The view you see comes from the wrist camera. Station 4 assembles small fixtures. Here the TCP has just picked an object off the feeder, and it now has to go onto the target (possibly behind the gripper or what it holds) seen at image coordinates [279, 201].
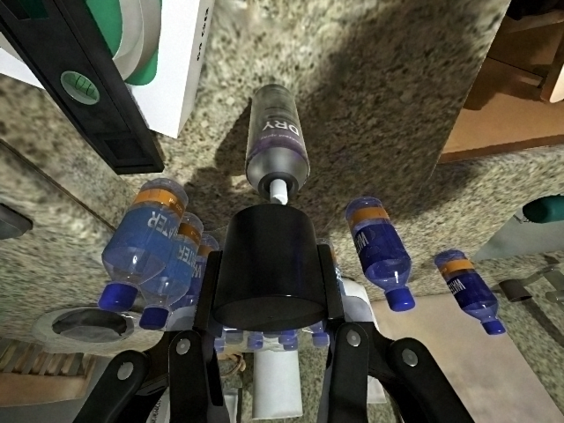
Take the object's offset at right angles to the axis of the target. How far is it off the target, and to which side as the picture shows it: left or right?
6.0 mm to the left
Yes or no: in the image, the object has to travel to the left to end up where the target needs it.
No
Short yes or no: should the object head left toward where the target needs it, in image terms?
No
